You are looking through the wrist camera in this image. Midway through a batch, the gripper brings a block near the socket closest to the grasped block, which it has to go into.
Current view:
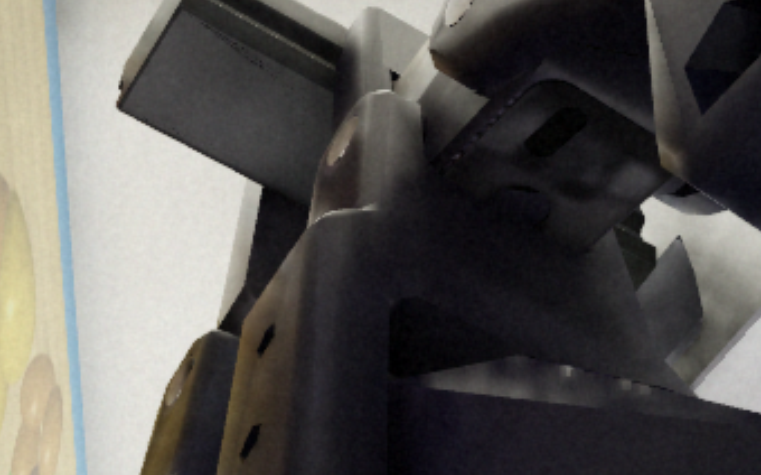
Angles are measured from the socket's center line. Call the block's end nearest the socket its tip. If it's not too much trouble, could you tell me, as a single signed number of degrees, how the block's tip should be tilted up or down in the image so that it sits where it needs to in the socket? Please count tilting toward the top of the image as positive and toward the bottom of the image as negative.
-4°
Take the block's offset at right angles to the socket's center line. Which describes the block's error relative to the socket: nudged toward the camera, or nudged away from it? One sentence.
It's nudged away from the camera.
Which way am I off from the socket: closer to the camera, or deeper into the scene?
Deeper into the scene.
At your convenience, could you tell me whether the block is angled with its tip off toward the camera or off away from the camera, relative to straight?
Away
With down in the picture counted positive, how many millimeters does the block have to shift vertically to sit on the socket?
5 mm
